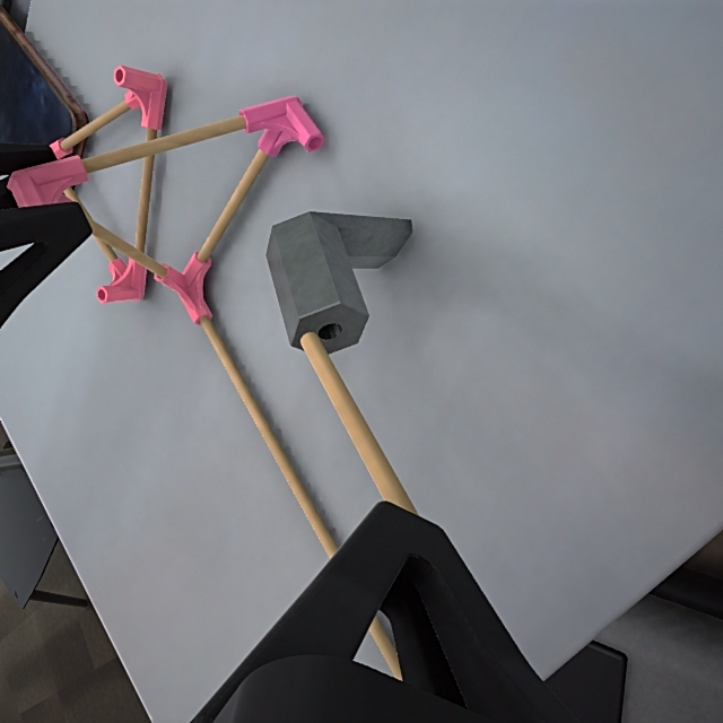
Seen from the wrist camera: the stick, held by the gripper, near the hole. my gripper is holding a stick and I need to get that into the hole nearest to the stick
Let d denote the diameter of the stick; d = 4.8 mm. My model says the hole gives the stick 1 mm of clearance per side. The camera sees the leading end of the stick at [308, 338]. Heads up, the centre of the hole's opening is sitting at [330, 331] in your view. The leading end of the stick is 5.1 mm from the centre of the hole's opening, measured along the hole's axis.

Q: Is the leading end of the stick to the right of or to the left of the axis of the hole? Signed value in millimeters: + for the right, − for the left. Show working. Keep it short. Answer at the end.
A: Leading end at [308, 338], hole at [330, 331]
Gap along the axis ≈ 5.1 mm
Pushed straight in, it lands at [304, 323]
Its miss has a component of 22.4 px to the left
Scale that way ≈ 3.71 px/mm
Offset = 22.4 / 3.71 = 6.0 mm
Answer: -6.0
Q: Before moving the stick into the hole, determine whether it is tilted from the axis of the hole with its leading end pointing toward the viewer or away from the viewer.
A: Away
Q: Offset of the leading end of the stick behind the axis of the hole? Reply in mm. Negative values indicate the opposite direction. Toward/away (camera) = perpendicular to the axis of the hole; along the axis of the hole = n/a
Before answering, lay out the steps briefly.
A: Leading end at [308, 338], hole at [330, 331]
Gap along the axis ≈ 5.1 mm
Pushed straight in, it lands at [304, 323]
Its miss has a component of 14.8 px toward the viewer
Scale that way ≈ 2.27 px/mm
Offset = 14.8 / 2.27 = 6.5 mm
Answer: -6.5
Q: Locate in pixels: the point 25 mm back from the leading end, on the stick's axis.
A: [343, 402]
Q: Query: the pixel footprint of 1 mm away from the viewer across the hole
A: 2.2
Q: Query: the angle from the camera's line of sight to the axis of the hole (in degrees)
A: 53
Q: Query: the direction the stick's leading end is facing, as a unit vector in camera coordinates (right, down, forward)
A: [-0.39, -0.63, 0.68]
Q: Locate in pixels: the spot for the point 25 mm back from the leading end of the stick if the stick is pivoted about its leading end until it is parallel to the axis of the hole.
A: [331, 418]
